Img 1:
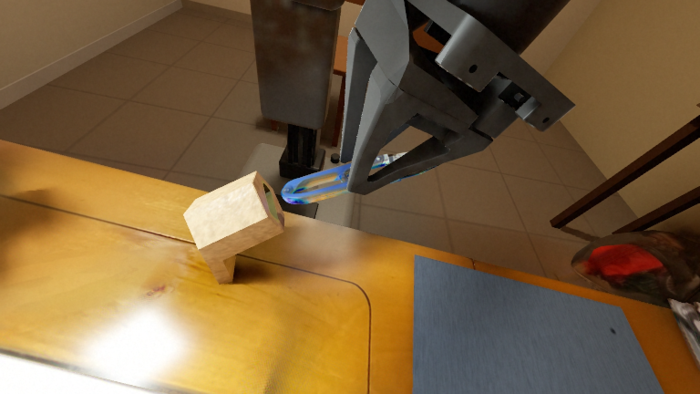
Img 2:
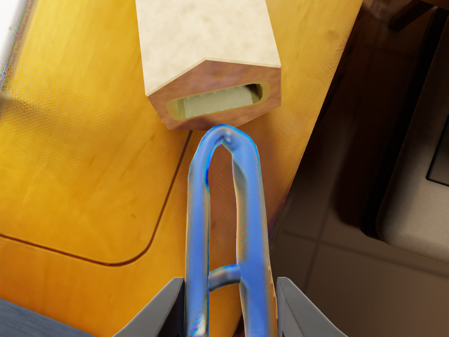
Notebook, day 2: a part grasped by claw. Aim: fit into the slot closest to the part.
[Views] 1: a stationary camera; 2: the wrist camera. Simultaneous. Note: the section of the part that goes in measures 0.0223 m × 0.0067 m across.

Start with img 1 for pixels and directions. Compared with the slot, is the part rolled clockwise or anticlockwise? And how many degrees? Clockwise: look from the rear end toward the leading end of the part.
7.5° clockwise

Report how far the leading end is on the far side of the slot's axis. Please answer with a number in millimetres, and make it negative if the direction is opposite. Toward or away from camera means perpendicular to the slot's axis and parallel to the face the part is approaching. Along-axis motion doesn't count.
0.2

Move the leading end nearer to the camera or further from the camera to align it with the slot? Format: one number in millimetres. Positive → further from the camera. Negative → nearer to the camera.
-0.2

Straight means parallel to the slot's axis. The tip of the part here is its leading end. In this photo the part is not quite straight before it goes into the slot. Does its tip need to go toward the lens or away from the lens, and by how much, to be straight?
Toward the lens, 1.5°

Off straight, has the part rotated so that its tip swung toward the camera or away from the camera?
Away from the camera

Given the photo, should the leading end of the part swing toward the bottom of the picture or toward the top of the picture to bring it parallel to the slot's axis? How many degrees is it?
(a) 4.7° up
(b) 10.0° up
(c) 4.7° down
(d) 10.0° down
d

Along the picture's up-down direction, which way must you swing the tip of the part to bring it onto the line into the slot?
Downward
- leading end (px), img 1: (282, 195)
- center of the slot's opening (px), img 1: (270, 201)
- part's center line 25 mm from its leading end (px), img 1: (317, 186)
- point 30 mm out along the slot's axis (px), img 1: (310, 182)
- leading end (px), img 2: (223, 126)
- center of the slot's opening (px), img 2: (218, 101)
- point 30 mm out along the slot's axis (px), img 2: (235, 192)
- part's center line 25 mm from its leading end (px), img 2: (225, 208)
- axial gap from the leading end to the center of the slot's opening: 8.5 mm
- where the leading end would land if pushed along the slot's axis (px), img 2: (218, 101)
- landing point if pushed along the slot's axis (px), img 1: (270, 201)

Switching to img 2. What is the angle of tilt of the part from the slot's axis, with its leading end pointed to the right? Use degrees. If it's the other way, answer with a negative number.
8.3

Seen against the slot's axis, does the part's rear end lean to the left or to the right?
left
